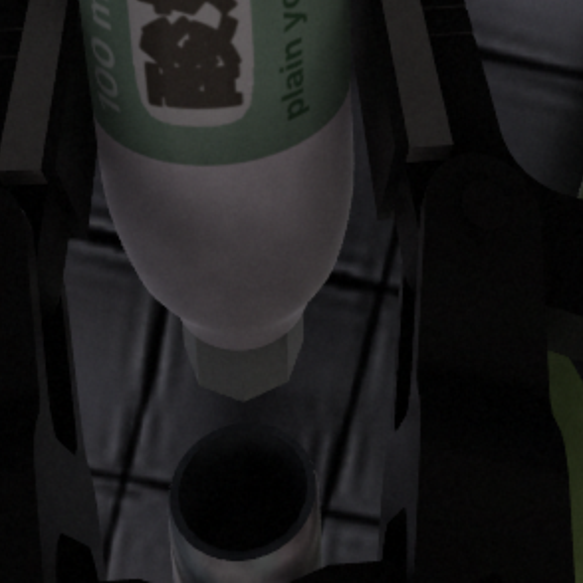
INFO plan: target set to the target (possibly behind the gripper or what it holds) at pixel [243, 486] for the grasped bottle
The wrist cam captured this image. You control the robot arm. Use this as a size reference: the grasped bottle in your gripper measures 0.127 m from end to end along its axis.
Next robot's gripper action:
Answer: Tilt the grasped bottle's back end 12° further from the camera, pivoting on its leading end. Shift the grasped bottle 2 mm to the left and 4 mm nearer to the camera. Then guide it straight in.

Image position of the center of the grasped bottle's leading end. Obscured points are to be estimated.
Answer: (244, 342)

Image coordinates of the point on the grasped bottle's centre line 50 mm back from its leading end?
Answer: (226, 94)

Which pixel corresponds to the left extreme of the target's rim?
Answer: (178, 497)

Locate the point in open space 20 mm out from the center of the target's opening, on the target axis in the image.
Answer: (233, 377)

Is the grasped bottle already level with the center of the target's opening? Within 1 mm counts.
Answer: No

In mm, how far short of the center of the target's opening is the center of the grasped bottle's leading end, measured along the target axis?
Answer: 22 mm

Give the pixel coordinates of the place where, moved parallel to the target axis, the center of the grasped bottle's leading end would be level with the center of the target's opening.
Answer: (253, 461)
